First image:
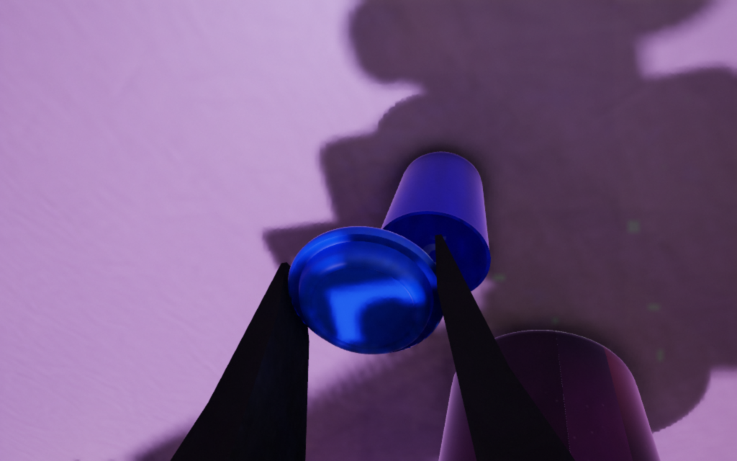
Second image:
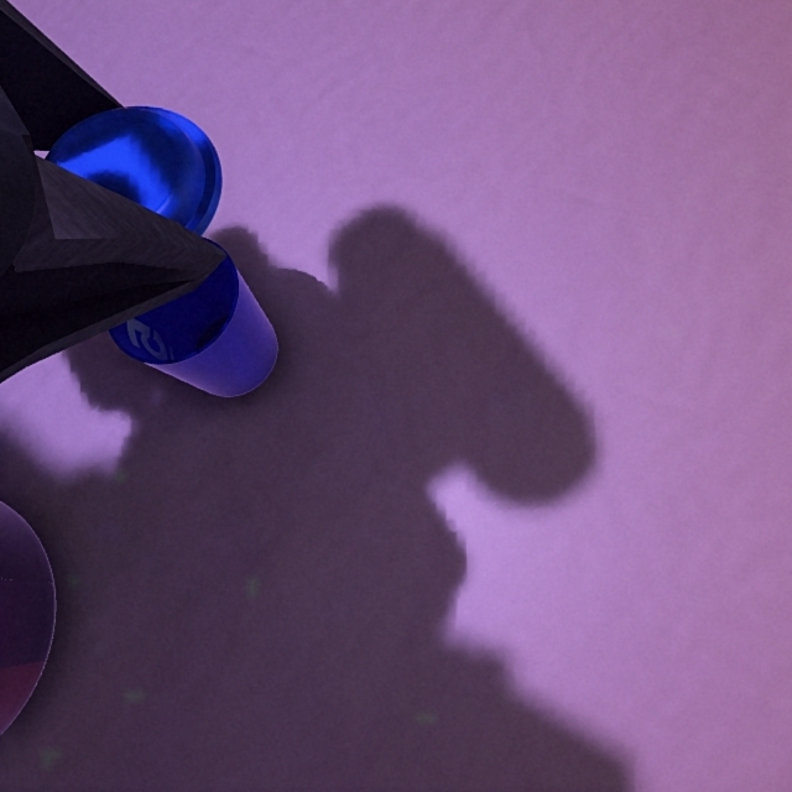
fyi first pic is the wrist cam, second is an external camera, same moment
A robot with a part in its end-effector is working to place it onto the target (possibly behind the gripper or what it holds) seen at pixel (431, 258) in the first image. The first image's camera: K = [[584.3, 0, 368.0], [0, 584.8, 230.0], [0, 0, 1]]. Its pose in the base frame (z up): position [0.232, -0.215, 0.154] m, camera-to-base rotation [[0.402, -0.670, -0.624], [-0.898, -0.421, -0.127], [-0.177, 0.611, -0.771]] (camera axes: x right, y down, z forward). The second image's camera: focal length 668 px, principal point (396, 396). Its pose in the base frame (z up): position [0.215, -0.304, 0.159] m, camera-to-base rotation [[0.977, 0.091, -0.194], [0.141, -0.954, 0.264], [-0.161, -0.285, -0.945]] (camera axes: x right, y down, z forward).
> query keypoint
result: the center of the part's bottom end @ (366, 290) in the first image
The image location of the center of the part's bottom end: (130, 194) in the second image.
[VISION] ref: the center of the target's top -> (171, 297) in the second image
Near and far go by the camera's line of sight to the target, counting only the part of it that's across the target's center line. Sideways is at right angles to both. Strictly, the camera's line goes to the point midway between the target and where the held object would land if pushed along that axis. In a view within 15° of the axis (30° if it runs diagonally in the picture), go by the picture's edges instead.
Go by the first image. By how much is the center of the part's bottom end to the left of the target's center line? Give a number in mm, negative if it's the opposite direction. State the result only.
14.2
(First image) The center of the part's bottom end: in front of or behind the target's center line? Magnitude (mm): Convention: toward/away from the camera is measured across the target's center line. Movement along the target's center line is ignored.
1.1 mm in front
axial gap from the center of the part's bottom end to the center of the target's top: 17.5 mm
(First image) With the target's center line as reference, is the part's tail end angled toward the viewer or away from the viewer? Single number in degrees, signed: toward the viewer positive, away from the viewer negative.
4.7
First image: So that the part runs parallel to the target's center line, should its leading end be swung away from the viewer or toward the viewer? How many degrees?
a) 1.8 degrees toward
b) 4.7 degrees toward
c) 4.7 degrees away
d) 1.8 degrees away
b
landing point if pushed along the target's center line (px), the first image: (378, 244)
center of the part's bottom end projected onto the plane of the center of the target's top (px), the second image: (172, 239)
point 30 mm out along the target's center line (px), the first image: (418, 345)
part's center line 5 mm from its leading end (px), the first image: (363, 303)
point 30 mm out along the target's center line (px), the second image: (88, 223)
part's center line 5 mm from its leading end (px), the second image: (118, 179)
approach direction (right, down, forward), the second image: [0.16, 0.29, 0.94]
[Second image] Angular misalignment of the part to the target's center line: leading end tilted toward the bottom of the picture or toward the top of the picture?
down
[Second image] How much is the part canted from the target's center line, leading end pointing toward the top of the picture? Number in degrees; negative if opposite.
-3.2
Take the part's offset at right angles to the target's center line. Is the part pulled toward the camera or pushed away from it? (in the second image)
pushed
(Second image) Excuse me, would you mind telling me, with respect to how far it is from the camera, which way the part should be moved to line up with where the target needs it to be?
Nearer the camera
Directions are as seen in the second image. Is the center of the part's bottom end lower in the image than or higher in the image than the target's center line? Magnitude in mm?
9.2 mm higher
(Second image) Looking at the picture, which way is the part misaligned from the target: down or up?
Up
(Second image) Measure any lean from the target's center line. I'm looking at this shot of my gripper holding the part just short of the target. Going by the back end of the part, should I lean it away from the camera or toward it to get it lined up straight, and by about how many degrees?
Away from the camera, 3.6°
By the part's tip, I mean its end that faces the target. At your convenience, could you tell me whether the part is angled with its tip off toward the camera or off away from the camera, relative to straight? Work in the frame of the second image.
Away
